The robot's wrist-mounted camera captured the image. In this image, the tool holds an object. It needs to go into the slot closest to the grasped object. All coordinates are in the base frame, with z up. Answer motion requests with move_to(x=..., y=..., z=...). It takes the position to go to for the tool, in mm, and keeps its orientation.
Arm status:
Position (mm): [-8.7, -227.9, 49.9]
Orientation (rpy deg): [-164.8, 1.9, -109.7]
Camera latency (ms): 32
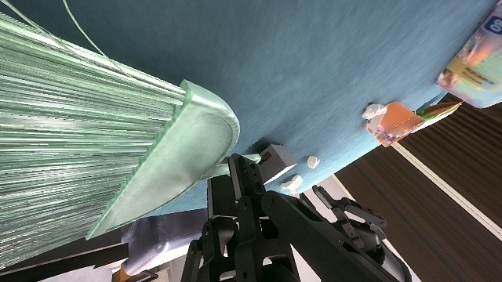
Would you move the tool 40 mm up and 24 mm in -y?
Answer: move_to(x=-8.7, y=-251.9, z=89.9)
